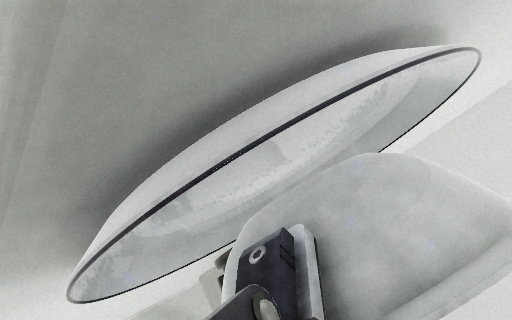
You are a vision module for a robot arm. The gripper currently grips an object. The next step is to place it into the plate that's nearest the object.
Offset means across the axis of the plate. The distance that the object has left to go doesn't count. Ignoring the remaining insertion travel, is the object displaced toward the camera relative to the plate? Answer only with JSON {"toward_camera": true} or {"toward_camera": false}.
{"toward_camera": true}
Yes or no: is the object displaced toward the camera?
Yes
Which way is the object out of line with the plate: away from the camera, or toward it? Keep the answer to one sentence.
It is out of line toward the camera.
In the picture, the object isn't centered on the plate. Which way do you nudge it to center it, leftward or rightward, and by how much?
Leftward, 9.4 mm
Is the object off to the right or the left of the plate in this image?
The right
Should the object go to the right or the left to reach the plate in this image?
The left
